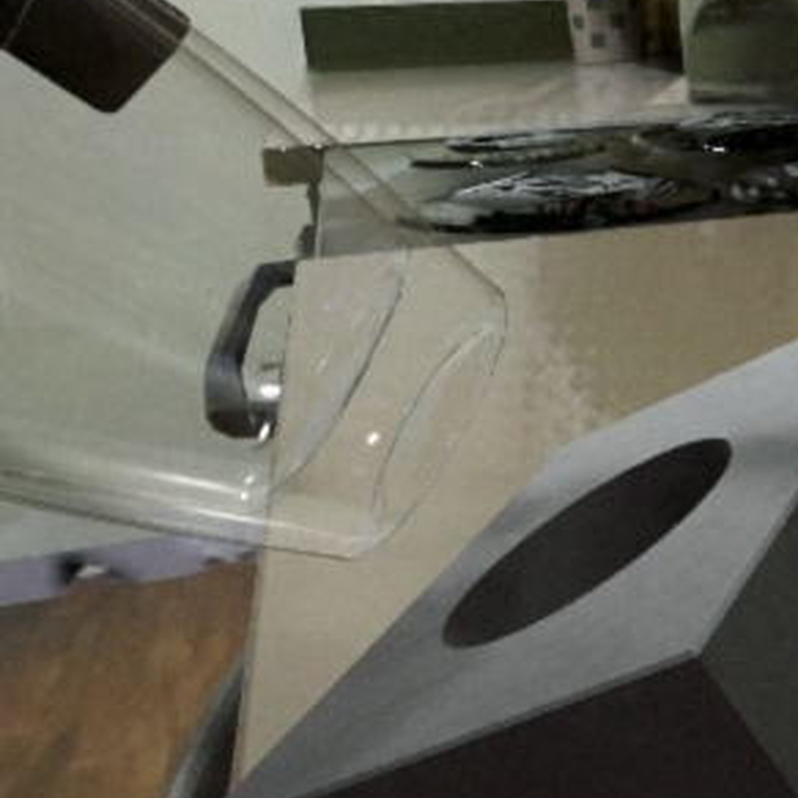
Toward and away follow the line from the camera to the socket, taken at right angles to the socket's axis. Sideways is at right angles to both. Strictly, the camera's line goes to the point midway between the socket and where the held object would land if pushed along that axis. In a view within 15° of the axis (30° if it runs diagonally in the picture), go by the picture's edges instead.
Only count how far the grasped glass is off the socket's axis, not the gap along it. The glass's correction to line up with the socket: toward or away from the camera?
Away

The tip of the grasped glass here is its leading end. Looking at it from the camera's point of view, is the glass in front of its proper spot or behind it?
front

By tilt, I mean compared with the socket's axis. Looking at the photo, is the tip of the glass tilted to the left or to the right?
To the right.

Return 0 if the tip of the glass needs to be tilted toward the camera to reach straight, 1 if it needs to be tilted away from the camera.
0

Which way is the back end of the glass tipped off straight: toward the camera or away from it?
The back end is tipped toward the camera.

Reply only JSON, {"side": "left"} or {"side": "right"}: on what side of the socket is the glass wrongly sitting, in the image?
{"side": "left"}
